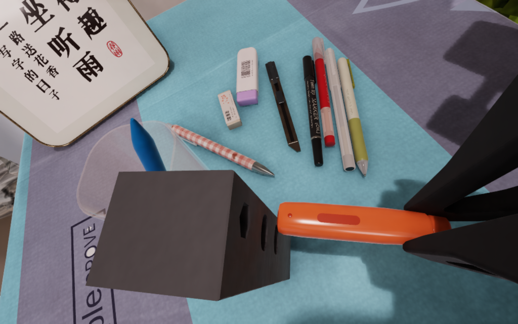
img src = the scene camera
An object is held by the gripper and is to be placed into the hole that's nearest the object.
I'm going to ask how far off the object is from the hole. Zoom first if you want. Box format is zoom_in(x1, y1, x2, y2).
zoom_in(240, 140, 410, 310)
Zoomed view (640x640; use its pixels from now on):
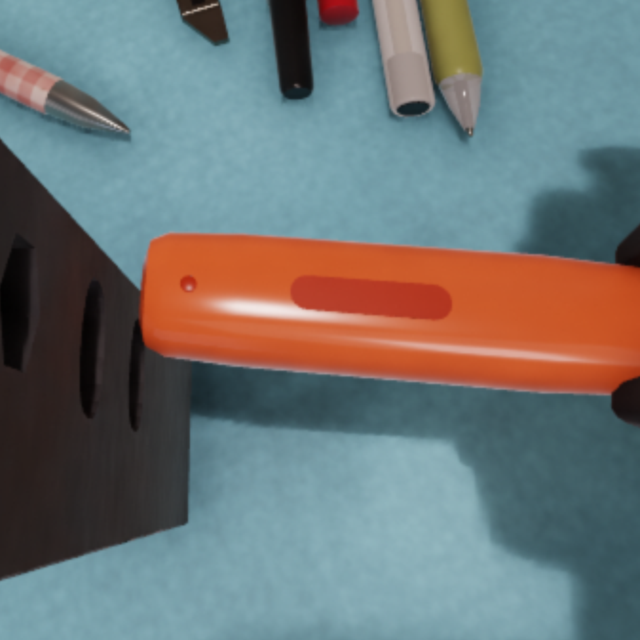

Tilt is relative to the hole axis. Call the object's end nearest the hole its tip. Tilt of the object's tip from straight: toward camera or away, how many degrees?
Toward, 3.3°

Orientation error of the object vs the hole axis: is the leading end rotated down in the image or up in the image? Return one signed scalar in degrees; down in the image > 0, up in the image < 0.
-2.6

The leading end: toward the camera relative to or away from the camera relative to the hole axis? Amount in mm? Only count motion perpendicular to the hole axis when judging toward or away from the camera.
away, 1.7 mm

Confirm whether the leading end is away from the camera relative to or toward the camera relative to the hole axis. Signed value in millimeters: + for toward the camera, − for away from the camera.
-1.7
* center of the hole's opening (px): [93, 347]
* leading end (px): [143, 292]
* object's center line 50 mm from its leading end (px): [568, 325]
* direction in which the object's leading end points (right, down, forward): [-0.98, -0.03, 0.20]
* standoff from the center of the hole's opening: 6.0 mm
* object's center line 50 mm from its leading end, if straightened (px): [574, 304]
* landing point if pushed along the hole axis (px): [97, 290]
